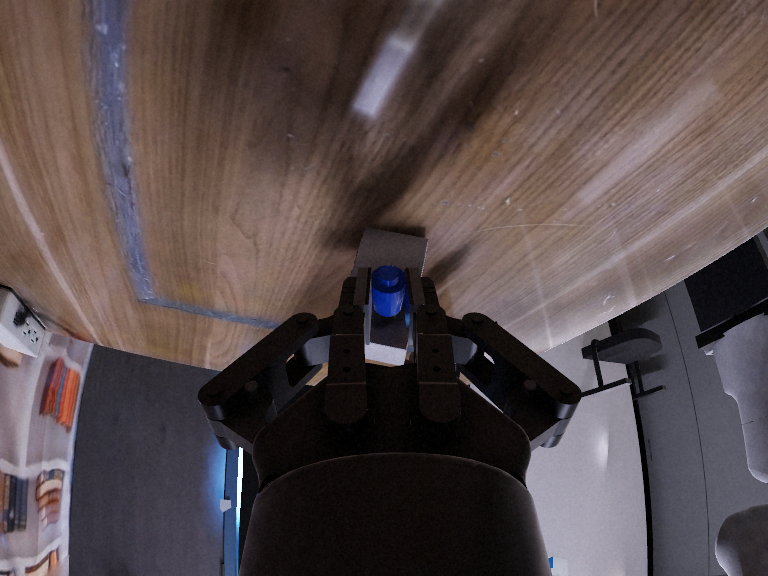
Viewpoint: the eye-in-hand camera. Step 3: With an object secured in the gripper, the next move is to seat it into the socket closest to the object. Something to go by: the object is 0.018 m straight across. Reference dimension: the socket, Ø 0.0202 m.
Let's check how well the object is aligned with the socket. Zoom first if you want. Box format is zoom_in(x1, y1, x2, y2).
zoom_in(330, 250, 430, 350)
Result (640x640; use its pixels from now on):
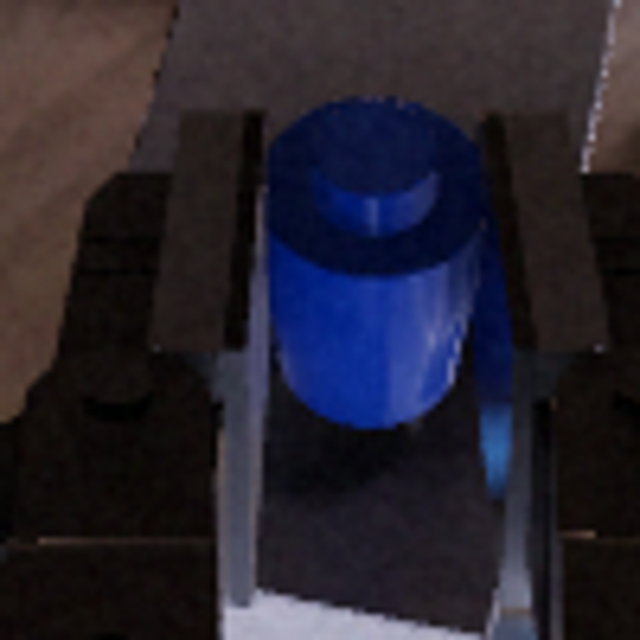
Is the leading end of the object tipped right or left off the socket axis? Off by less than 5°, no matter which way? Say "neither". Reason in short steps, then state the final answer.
Leading end at (369, 353)
20 mm back along its center line: (373, 212)
If it were straight, that would be at (374, 240)
The difference has a component of 1.5 px left
At about 12.75 px/mm, that's 1.5 / 12.75 = 0.1 mm
Its tail end leans asin(0.1 / 20) = 0° that way
Answer: neither
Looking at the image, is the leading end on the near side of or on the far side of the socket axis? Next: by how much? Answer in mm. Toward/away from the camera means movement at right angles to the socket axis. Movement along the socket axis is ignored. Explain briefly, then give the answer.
Leading end at (369, 353), socket at (309, 389)
Gap along the axis ≈ 3.2 mm
Pushed straight in, it lands at (368, 369)
Its miss has a component of 20.6 px to the far side
Scale that way ≈ 10.44 px/mm
Offset = 20.6 / 10.44 = 2.0 mm
Answer: far side, 2.0 mm
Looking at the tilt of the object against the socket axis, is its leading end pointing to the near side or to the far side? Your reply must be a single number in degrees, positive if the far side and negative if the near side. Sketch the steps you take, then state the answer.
If it were straight, the object would be seen about 26° from end-on
It's seen about 34° from end-on
Its tail end leans 34 - 26 = 8° to the far side, so its leading end points to the near side
Answer: -8
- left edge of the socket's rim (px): (192, 386)
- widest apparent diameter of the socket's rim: 234 px
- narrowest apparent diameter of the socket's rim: 210 px
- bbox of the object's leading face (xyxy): [278, 279, 459, 430]
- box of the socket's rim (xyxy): [192, 285, 426, 497]
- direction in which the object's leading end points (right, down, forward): [-0.01, 0.59, 0.81]
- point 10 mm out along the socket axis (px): (309, 337)
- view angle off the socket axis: 25°
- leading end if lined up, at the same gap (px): (309, 372)
